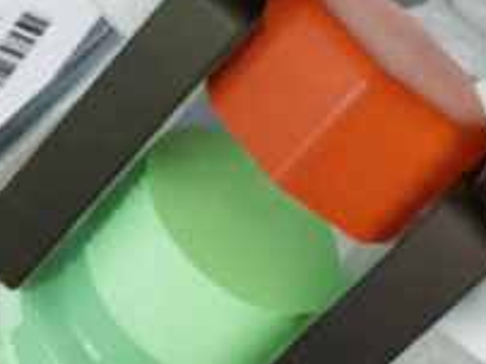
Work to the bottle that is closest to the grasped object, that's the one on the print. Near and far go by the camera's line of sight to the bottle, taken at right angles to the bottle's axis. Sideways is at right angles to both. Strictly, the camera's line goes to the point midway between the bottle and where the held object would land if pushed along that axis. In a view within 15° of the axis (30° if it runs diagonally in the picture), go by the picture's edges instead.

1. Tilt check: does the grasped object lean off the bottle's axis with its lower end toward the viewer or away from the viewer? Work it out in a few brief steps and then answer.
If it were straight, the grasped object would be seen about 57° from end-on
It's seen about 72° from end-on
Its top leans 72 - 57 = 15° away from the viewer, so its lower end points toward the viewer
Answer: Toward

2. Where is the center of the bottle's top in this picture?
(245, 216)

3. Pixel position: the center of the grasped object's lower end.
(302, 148)

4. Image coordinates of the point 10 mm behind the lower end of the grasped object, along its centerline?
(374, 70)

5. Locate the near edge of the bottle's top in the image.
(196, 270)

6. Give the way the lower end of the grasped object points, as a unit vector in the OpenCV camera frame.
[-0.63, 0.72, 0.30]

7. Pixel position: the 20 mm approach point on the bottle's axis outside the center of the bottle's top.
(372, 79)

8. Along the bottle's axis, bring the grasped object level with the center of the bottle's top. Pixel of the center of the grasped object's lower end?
(243, 212)

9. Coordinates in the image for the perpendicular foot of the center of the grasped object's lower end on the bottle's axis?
(304, 152)
